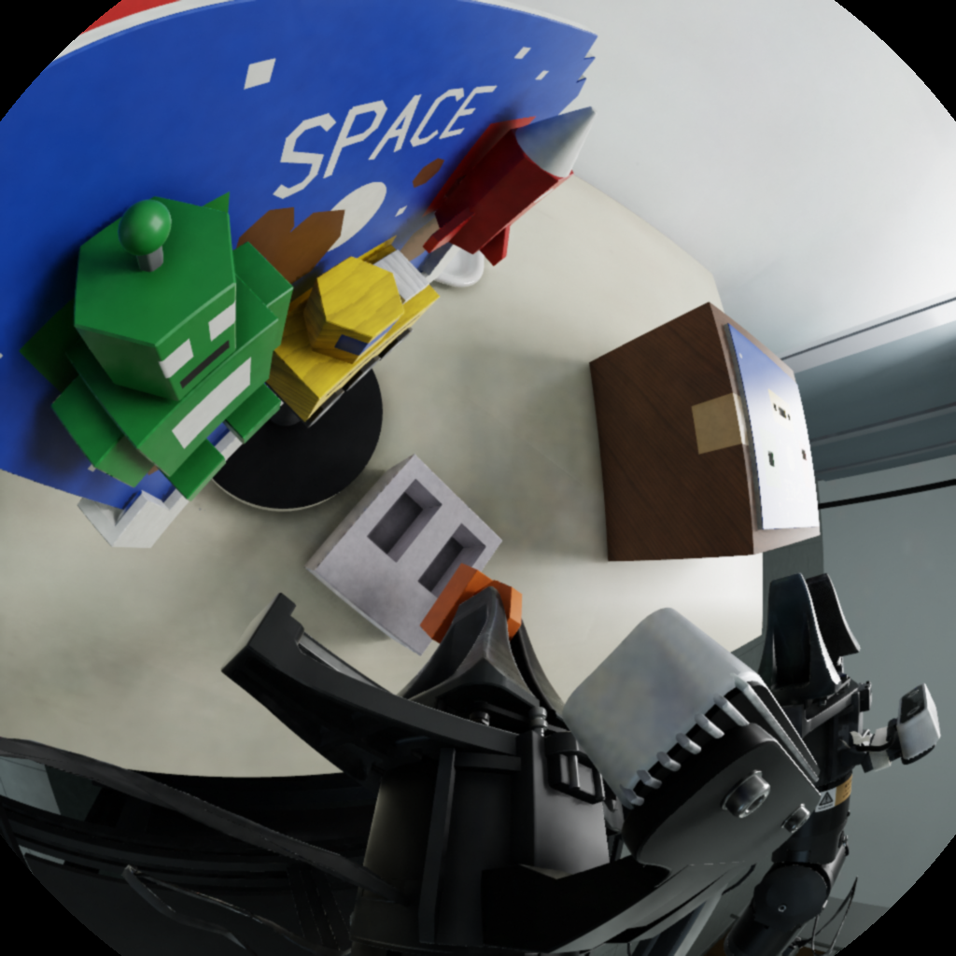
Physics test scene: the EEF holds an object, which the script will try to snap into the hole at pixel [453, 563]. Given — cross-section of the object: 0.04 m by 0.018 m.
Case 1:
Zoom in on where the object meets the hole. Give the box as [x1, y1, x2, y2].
[310, 460, 550, 700]
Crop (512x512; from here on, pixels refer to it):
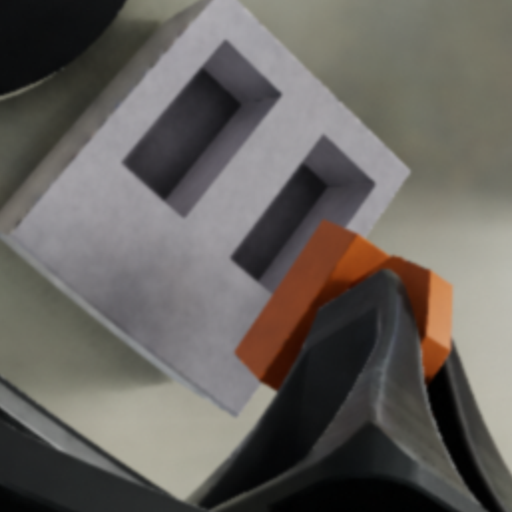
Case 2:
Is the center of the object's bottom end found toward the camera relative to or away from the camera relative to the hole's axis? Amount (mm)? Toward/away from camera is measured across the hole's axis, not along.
7 mm toward
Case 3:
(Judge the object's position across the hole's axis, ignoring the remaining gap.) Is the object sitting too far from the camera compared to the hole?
No
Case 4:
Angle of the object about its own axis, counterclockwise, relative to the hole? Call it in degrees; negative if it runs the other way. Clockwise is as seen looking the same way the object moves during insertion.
+7
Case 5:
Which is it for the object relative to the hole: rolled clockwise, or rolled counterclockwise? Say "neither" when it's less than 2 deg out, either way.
Counterclockwise
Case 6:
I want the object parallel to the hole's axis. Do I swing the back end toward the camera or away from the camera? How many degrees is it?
5 deg away
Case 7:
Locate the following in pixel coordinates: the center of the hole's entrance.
(306, 219)
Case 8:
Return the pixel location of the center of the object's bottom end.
(306, 303)
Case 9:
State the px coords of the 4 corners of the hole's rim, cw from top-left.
(323, 133), (376, 184), (288, 307), (229, 258)
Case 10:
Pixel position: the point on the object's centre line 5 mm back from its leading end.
(313, 308)
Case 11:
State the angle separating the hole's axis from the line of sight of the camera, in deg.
26
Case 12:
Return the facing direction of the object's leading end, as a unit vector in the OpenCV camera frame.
[-0.40, 0.03, 0.92]
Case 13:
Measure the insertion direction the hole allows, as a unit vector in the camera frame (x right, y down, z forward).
[-0.50, 0.16, 0.85]
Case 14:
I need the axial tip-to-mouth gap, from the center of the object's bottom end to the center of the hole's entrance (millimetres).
21
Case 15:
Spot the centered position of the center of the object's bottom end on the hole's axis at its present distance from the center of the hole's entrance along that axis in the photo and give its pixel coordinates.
(343, 221)
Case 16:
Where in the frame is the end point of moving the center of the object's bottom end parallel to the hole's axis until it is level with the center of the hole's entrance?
(270, 295)
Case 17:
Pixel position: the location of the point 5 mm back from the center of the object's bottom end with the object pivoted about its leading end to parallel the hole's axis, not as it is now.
(315, 305)
